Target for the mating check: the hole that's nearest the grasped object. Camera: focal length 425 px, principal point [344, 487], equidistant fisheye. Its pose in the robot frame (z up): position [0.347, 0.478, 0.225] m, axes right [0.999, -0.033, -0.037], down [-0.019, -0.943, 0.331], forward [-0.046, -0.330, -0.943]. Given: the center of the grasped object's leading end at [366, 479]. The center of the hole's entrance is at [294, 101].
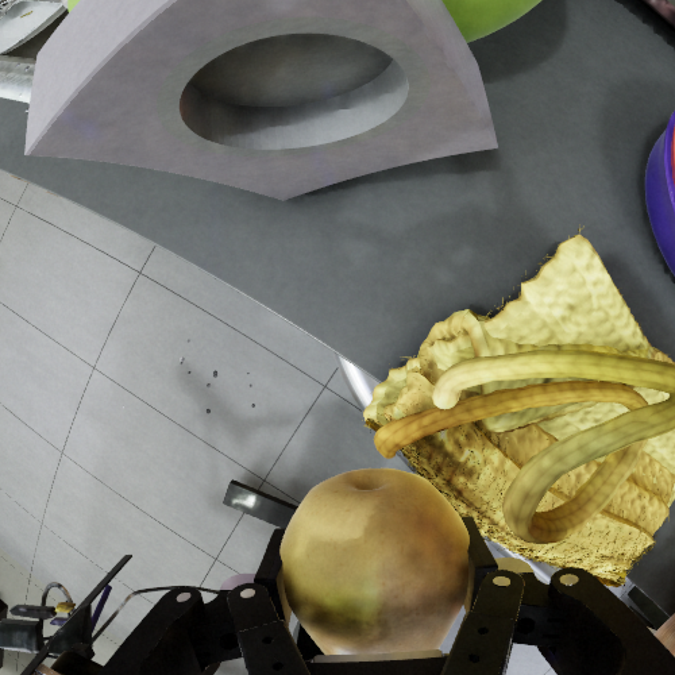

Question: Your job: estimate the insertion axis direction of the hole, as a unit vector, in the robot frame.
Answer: [-0.08, 1.00, 0.00]
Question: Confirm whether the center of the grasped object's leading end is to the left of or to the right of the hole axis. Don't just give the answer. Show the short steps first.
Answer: Leading end at [366, 479], hole at [294, 101]
Gap along the axis ≈ 119.5 mm
Pushed straight in, it lands at [324, 118]
Its miss has a component of 27.6 px to the right
Scale that way ≈ 3.36 px/mm
Offset = 27.6 / 3.36 = 8.2 mm
Final answer: Right
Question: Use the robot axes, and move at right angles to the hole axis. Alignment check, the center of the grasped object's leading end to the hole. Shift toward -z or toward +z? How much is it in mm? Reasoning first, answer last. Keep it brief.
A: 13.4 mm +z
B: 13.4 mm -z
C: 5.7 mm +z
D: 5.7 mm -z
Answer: Move to the right ≈ -8.2 mm, along [1.00, 0.08, -0.05]
Move away from the viewer ≈ -13.0 mm, along [-0.05, 0.00, -1.00]
z: -8.2 × -0.05 + -13.0 × -1.0 = 13.4 mm
Final answer: A
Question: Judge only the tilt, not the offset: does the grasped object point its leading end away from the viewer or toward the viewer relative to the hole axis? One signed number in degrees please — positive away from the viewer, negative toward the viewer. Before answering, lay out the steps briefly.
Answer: Leading end at [366, 479]
50 mm back along its center line: [378, 605]
If it were straight, that would be at [378, 607]
The difference has a component of 2.1 px away from the viewer
At about 1.55 px/mm, that's 2.1 / 1.55 = 1.4 mm
Its back end leans asin(1.4 / 50) = 2° that way, so its leading end points toward the viewer
Final answer: -2
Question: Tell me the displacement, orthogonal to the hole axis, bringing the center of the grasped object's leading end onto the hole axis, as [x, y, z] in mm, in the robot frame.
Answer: [-7.5, -0.6, 13.4]
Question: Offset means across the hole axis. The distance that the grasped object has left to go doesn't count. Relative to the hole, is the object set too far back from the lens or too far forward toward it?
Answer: Too far back from the lens, 13.0 mm.
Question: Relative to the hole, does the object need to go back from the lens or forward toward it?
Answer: Forward toward the lens, 13.0 mm.
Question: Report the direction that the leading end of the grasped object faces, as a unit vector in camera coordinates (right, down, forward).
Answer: [-0.11, -0.93, -0.35]
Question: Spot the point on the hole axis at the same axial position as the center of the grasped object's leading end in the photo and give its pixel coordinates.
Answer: [341, 496]
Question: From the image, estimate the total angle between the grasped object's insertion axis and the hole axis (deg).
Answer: 2 degrees
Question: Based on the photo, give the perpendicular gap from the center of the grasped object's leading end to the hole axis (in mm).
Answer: 15.4 mm
